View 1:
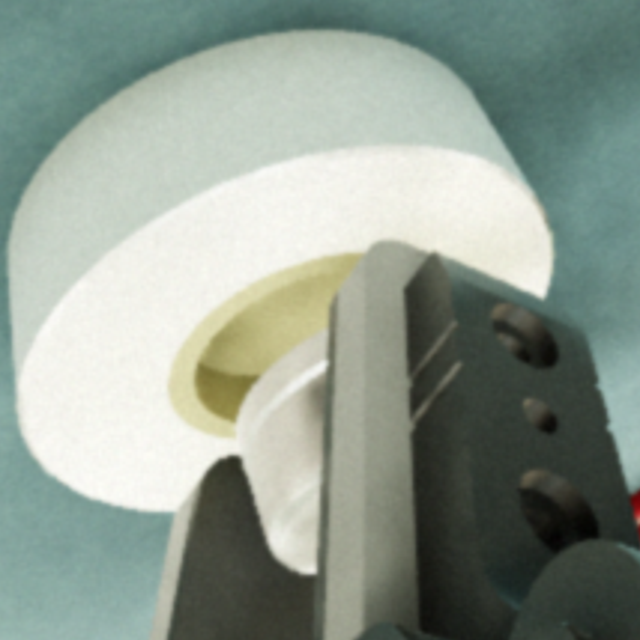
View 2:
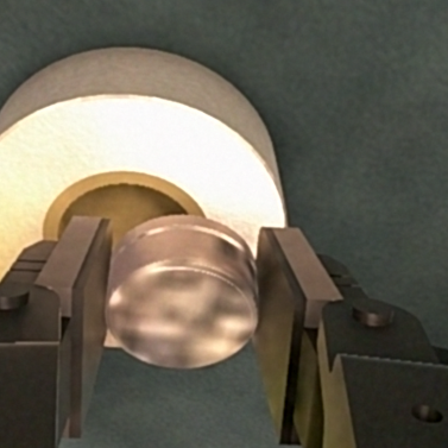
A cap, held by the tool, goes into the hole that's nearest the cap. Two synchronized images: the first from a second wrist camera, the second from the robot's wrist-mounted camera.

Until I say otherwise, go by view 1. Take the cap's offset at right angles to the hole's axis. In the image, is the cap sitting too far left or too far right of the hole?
Right

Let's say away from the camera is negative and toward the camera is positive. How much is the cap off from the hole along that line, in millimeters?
+11 mm
